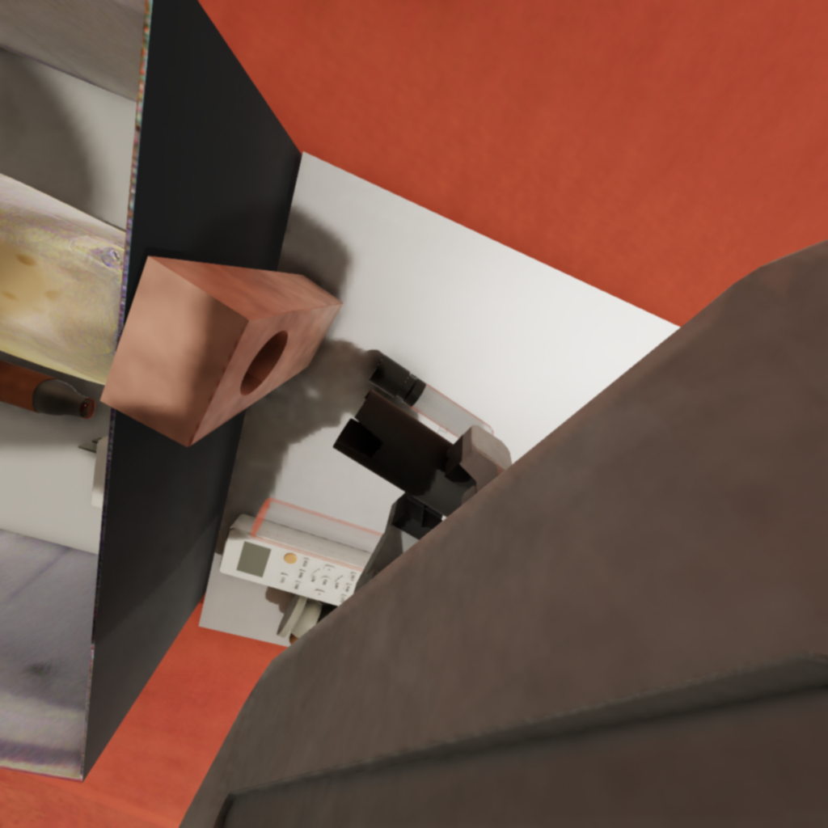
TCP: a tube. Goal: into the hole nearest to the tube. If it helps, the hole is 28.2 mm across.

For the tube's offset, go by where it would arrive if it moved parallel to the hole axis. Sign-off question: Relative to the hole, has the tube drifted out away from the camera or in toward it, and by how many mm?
In toward the camera, 4.2 mm
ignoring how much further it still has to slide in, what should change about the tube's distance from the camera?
make it farther
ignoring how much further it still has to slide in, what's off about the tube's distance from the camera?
it's too close
